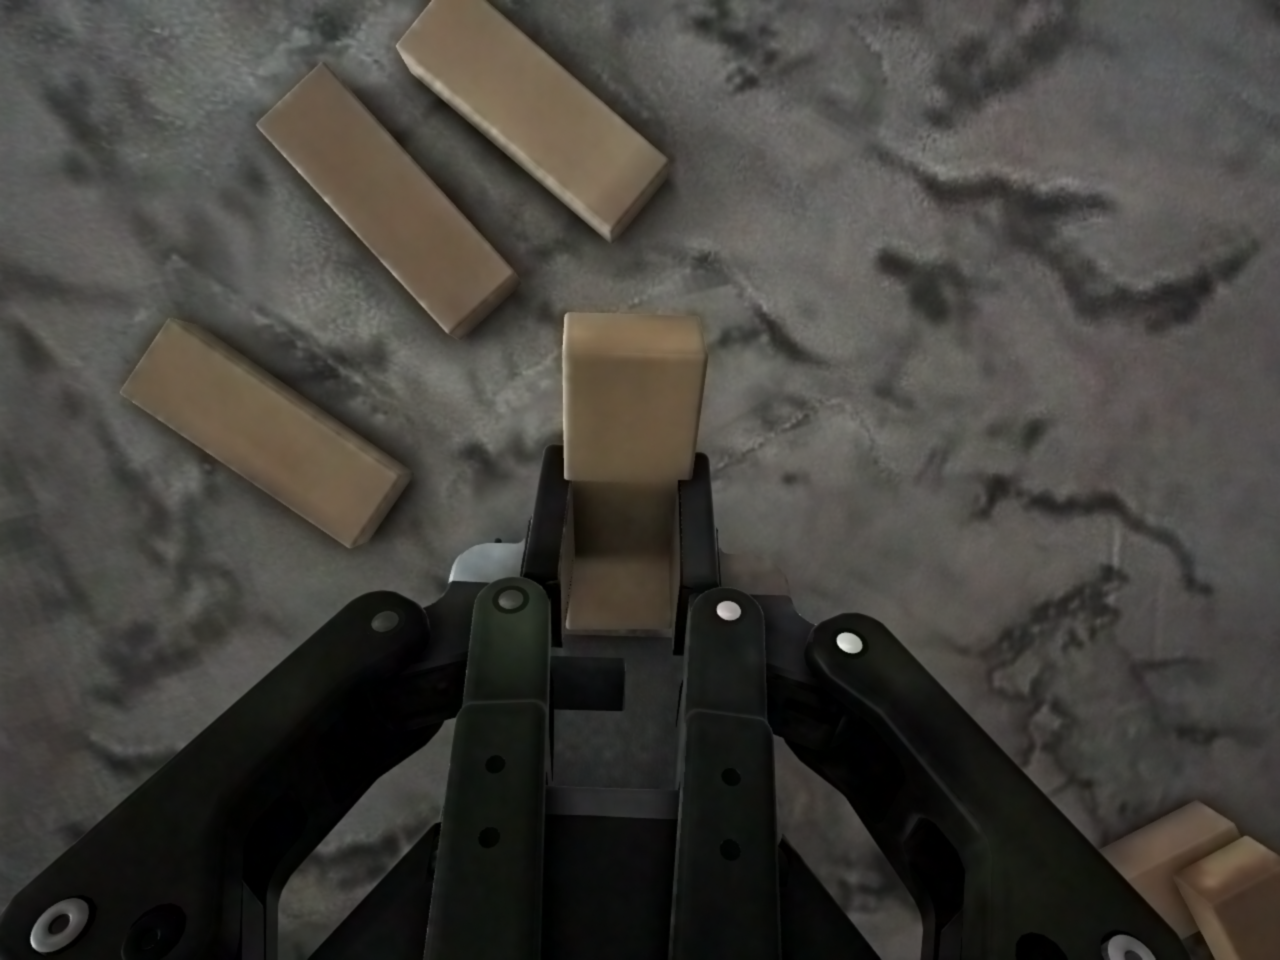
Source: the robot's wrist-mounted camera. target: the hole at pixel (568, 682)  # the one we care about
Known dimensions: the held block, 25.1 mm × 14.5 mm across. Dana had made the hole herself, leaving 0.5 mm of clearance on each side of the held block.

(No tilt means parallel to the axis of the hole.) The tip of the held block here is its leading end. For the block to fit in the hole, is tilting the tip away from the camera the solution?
No
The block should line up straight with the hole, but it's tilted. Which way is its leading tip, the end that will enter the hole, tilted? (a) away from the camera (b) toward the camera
a
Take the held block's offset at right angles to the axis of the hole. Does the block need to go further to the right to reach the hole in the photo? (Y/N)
N
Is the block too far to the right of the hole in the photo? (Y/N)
Y
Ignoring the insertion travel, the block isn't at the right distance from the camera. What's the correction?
Bring it closer to the camera.
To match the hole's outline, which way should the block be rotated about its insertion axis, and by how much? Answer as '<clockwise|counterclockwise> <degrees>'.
clockwise 3
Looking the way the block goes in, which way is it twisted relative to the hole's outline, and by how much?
Counterclockwise, 3°
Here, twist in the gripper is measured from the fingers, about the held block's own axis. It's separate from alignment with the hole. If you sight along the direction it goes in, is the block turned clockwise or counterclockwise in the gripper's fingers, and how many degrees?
Counterclockwise, 4 degrees
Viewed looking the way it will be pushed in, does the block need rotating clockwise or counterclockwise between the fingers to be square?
clockwise
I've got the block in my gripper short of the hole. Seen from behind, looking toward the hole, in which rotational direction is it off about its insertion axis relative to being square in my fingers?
Counter-clockwise
